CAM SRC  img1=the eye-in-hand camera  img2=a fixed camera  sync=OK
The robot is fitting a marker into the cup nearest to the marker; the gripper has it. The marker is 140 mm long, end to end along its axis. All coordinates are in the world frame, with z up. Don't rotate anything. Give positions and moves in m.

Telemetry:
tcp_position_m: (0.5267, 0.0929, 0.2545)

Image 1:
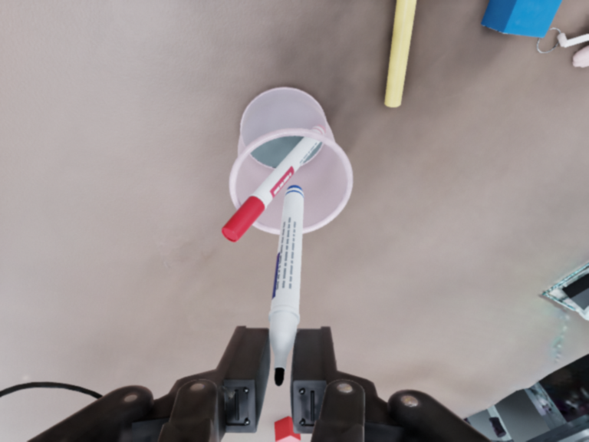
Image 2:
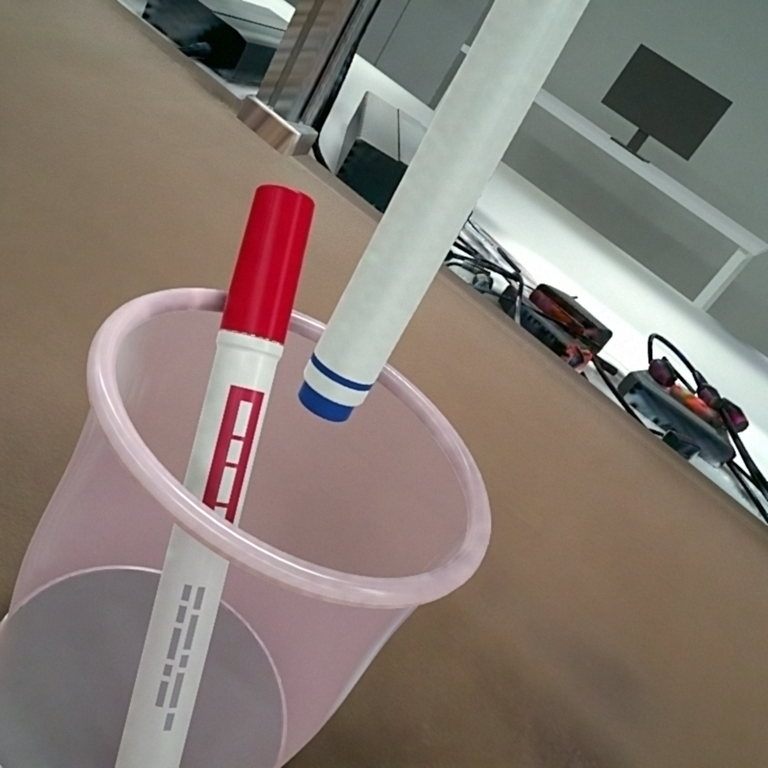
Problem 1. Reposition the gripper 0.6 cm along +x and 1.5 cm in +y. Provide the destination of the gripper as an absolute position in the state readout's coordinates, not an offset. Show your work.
Now at (0.5267, 0.0929, 0.2545)
Move by (0.0060, 0.0150, 0.0000)
x: 0.5267 + 0.0060 = 0.5327
y: 0.0929 + 0.0150 = 0.1079
z: 0.2545 + 0.0000 = 0.2545
Answer: (0.5327, 0.1079, 0.2545)
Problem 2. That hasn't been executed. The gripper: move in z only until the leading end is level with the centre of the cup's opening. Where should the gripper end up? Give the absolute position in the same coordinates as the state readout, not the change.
(0.5267, 0.0929, 0.2507)
